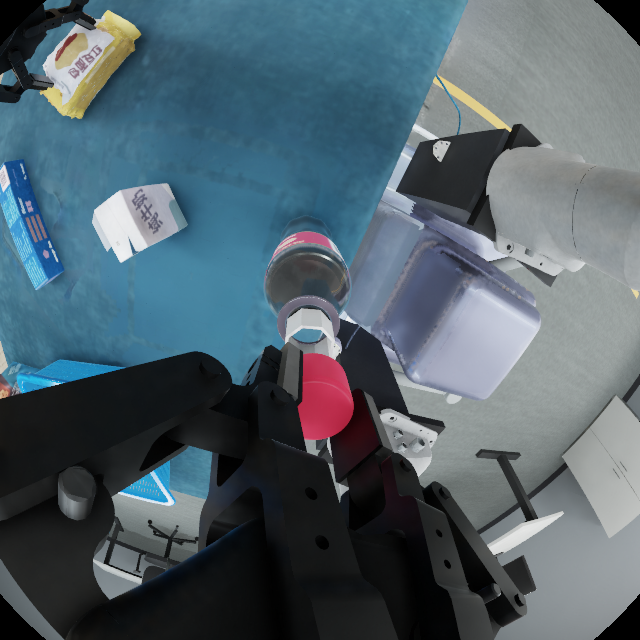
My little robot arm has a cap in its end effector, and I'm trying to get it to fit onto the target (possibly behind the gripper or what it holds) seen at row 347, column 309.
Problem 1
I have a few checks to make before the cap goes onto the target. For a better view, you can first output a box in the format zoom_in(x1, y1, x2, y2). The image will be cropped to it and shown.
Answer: zoom_in(200, 280, 390, 470)
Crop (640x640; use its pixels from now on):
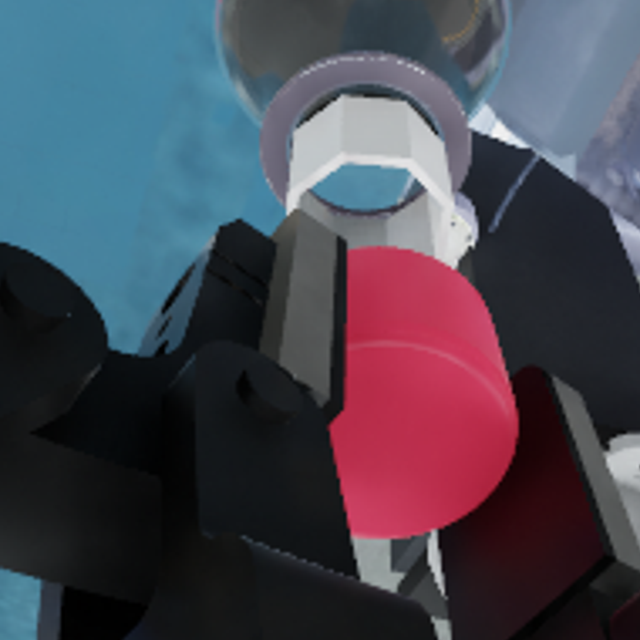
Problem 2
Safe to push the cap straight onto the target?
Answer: No. Tilt the cap's rear end 10° away from the camera, pivoting on its leading end. Shift the cap 6.0 mm towards the camera. Then push it straight on.
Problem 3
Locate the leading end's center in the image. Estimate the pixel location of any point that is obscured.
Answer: (378, 352)
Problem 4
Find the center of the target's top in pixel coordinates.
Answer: (368, 227)
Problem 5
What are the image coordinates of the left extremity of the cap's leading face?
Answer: (260, 356)
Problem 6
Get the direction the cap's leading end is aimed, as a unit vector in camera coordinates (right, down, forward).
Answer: [-0.06, -0.32, 0.95]
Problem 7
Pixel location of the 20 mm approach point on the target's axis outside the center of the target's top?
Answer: (371, 316)
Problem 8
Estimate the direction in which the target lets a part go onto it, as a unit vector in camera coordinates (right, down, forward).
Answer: [-0.05, -0.48, 0.88]
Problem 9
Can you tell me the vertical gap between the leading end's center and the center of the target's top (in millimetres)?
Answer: 19.9
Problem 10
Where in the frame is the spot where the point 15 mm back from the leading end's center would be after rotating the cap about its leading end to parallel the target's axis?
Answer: (381, 436)
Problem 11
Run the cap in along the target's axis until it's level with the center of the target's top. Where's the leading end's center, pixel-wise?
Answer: (374, 261)
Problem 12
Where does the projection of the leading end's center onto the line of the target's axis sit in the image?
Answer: (371, 316)
